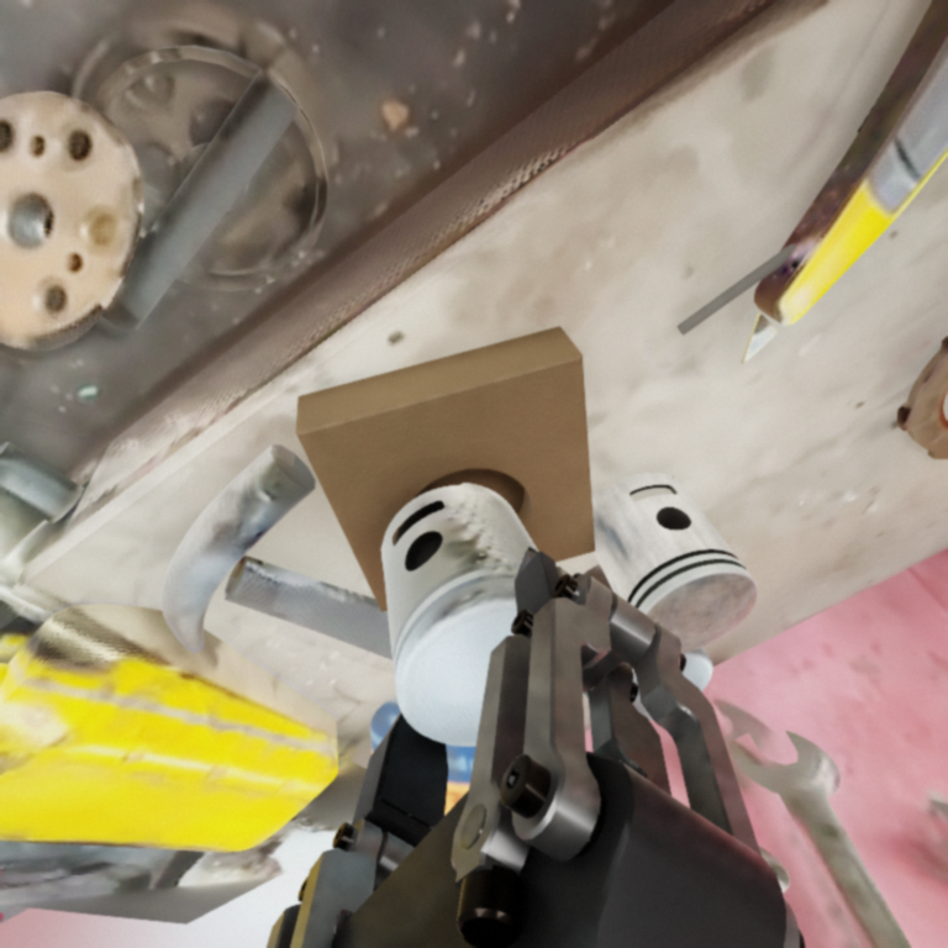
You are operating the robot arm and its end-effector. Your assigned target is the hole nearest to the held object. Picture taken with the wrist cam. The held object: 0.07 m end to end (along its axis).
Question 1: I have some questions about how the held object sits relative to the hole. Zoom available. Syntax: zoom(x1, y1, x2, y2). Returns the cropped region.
zoom(220, 430, 610, 820)
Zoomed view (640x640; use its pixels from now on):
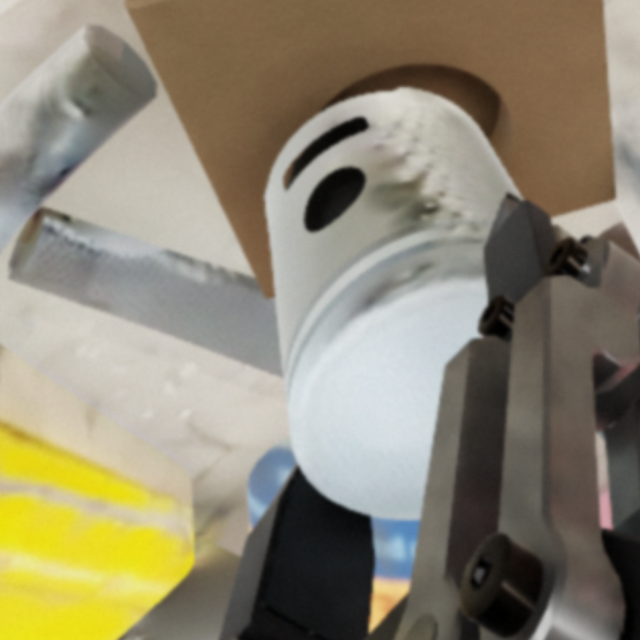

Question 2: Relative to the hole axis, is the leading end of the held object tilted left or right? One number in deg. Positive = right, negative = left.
-3

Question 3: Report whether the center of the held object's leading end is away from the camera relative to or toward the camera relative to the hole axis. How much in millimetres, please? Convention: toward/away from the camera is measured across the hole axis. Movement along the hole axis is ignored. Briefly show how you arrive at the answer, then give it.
Leading end at (383, 192), hole at (410, 151)
Gap along the axis ≈ 22.1 mm
Pushed straight in, it lands at (368, 131)
Its miss has a component of 30.4 px toward the camera
Scale that way ≈ 2.8 px/mm
Offset = 30.4 / 2.8 = 10.9 mm
Final answer: Toward, 10.9 mm

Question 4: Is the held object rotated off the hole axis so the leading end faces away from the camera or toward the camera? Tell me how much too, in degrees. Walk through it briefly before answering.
If it were straight, the held object would be seen about 46° from end-on
It's seen about 35° from end-on
Its back end leans 46 - 35 = 11° toward the camera, so its leading end points away from the camera
Final answer: Away, 11 degrees
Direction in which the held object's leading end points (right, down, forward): [-0.21, -0.44, 0.87]
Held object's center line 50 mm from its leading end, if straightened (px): (427, 371)
